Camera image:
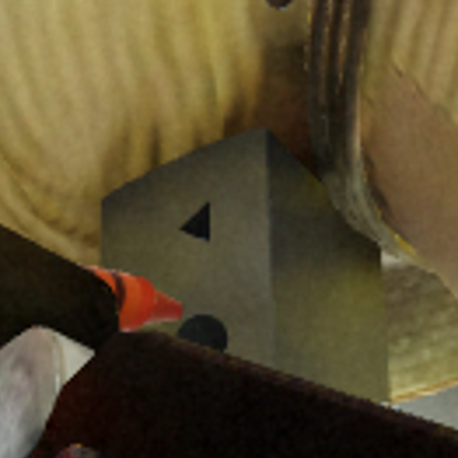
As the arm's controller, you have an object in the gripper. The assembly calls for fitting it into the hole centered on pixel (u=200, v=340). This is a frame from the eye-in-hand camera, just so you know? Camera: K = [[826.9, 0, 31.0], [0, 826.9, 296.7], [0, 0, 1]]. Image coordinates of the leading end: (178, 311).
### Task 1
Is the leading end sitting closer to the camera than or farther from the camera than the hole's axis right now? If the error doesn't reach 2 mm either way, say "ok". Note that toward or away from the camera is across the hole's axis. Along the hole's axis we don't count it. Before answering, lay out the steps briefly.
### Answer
Leading end at (178, 311), hole at (200, 340)
Gap along the axis ≈ 13.6 mm
Pushed straight in, it lands at (235, 325)
Its miss has a component of 30.5 px closer to the camera
Scale that way ≈ 5.37 px/mm
Offset = 30.5 / 5.37 = 5.7 mm
So: Closer
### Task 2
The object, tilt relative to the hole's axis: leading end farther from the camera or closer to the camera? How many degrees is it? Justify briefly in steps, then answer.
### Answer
If it were straight, the object would be seen about 40° from end-on
It's seen about 38° from end-on
Its tail end leans 40 - 38 = 2° closer to the camera, so its leading end points farther from the camera
So: Farther, 2°
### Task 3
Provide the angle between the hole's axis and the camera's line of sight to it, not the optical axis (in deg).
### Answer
38°
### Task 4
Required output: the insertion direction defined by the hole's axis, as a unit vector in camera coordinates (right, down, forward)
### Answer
[0.75, 0.17, 0.64]
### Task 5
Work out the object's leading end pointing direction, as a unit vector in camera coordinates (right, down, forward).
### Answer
[0.74, 0.11, 0.67]
